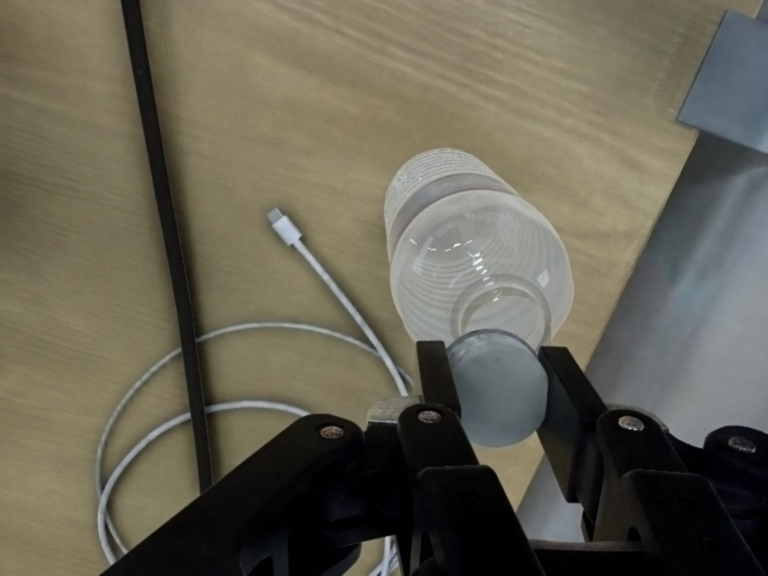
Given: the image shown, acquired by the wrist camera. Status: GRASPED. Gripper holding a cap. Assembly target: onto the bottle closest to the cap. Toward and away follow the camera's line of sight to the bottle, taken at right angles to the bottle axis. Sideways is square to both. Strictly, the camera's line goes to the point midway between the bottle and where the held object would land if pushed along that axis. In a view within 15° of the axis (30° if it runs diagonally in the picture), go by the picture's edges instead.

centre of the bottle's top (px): (502, 326)
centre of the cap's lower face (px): (488, 382)
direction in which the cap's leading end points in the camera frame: [-0.02, -0.15, 0.99]
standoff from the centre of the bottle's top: 0.0287 m
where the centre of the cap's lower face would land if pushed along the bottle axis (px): (471, 338)

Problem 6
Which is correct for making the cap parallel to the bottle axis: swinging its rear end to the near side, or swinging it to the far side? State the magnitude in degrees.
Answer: 9 deg to the far side

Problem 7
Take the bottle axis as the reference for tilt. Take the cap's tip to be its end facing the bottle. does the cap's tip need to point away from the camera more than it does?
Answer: no

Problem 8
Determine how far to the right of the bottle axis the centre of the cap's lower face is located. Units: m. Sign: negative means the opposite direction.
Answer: -0.0098

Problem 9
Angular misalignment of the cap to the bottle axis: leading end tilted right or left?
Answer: left

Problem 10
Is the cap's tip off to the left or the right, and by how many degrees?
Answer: The left, 4°
